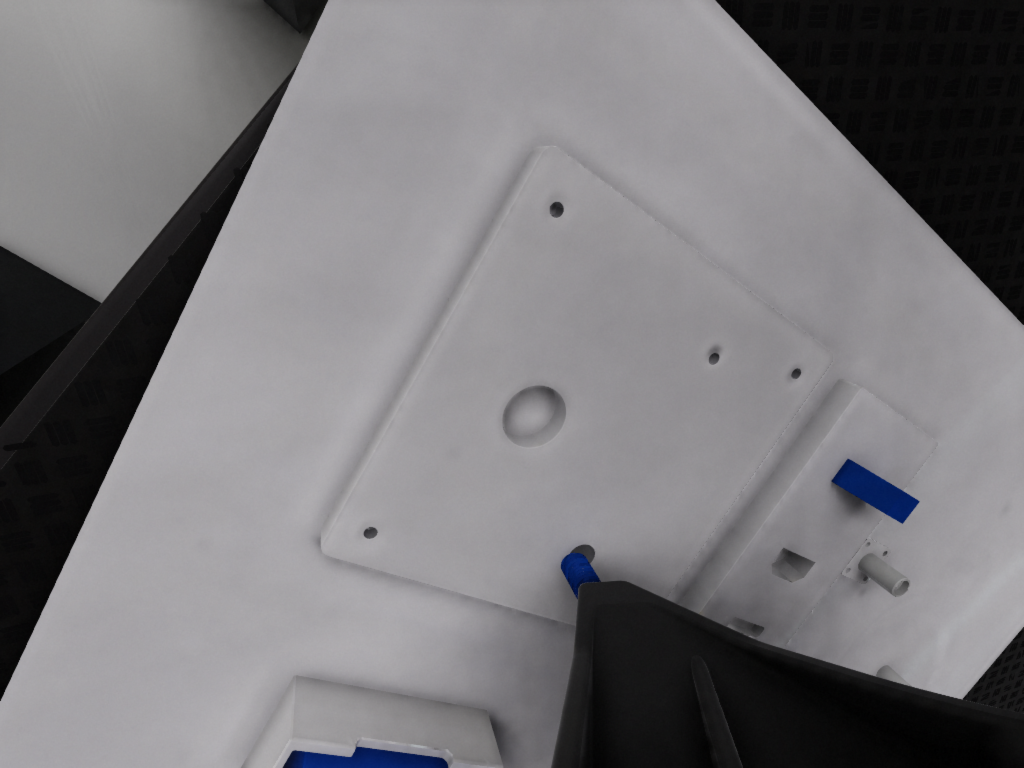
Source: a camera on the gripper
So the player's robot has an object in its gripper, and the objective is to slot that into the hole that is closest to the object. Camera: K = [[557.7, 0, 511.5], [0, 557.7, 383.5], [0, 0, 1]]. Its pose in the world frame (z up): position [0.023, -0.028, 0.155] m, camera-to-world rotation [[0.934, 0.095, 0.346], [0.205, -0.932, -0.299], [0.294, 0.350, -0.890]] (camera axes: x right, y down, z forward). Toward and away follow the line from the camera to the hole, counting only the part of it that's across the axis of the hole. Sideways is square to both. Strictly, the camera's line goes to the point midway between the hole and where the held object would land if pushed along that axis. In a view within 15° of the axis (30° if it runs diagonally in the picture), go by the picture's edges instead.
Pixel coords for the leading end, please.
(573,563)

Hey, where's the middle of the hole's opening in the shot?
(581,557)

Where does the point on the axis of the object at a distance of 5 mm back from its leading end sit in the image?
(579,573)

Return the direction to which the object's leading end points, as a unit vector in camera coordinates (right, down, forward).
[-0.22, -0.25, 0.94]

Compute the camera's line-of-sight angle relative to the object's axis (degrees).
37

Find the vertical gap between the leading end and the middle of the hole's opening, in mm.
1.6

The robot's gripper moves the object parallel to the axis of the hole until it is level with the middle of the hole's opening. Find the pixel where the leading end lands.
(571,560)

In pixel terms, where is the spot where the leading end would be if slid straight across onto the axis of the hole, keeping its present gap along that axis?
(583,560)

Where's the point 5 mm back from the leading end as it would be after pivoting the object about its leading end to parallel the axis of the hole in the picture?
(580,575)

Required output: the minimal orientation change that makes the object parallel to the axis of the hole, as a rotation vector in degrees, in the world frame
[5, 6, 0]

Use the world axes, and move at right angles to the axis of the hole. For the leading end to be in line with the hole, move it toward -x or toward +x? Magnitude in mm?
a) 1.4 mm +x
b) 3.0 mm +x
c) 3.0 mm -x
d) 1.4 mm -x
b

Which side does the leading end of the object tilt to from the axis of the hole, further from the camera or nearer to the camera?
further

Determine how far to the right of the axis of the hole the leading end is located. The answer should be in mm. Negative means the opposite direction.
-2.9

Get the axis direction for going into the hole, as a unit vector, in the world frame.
[0.00, 0.00, -1.00]
